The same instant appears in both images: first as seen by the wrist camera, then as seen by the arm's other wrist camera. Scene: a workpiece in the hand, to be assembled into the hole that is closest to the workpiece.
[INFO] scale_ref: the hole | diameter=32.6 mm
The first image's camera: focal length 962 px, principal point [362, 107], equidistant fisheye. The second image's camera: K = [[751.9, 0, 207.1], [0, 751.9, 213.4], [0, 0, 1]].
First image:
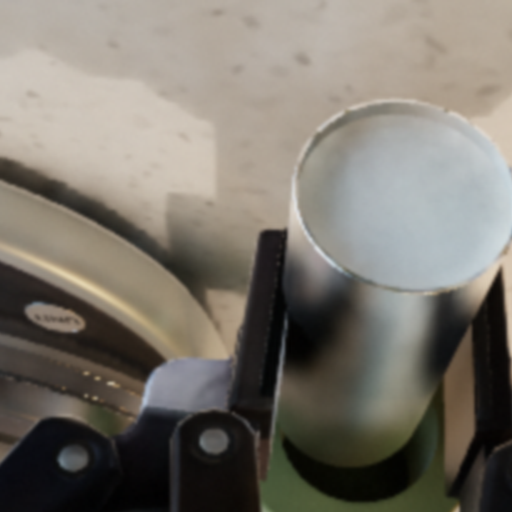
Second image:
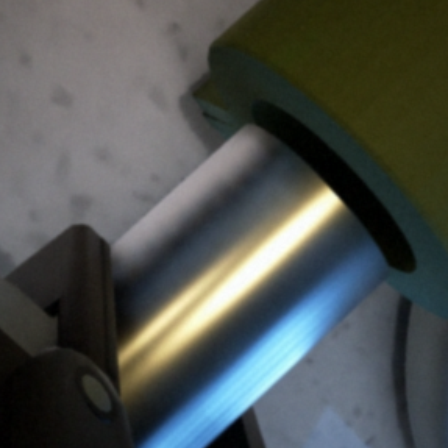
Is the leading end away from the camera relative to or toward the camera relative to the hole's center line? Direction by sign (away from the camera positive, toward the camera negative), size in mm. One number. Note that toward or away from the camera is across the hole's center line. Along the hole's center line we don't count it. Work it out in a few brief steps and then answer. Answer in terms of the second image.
The second image: leading end at [315, 201], hole at [329, 187]
The first image: leading end at [347, 395], hole at [359, 426]
Let g be the gap along the axis, d the offset away from the second image's camera, and s the offset downward in the second image
s ≈ -0.1 mm
In the second image it looks 2.9 mm out along the axis: 0.98 g + 0.21 d = 2.9
In the first image it looks -4.6 mm across the axis (right is positive): -0.7 d - 0.72 s = -4.6
Solving: g = 1.5 mm, d = 6.7 mm
Final answer: +6.7

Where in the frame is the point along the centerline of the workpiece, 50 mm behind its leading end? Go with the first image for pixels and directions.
[379, 288]

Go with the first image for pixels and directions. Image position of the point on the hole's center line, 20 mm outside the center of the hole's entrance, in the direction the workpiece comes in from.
[372, 393]

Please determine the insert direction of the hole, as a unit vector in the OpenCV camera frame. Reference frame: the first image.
[-0.12, 0.60, 0.79]

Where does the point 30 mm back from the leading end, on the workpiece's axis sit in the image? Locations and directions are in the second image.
[166, 337]

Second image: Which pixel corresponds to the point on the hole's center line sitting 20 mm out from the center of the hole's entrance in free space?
[226, 283]

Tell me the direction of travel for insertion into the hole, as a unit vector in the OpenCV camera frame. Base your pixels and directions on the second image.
[0.74, -0.67, 0.07]

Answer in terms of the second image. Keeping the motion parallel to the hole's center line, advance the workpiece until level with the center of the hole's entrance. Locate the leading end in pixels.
[322, 194]

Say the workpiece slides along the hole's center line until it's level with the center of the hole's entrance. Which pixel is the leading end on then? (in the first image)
[346, 398]

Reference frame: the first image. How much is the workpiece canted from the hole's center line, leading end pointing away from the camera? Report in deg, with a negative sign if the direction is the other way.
0
